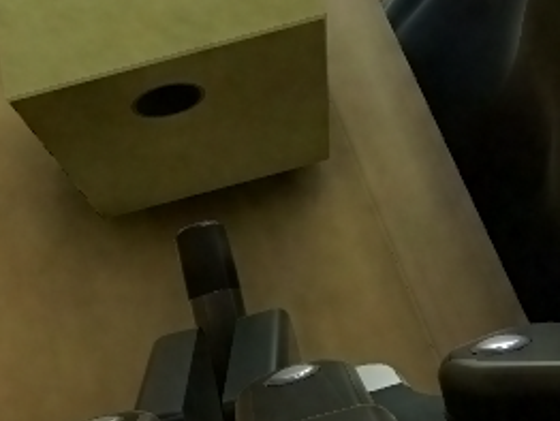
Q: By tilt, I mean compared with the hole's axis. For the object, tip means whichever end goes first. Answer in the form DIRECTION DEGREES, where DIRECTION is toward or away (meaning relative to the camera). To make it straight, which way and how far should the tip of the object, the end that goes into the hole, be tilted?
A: away 6
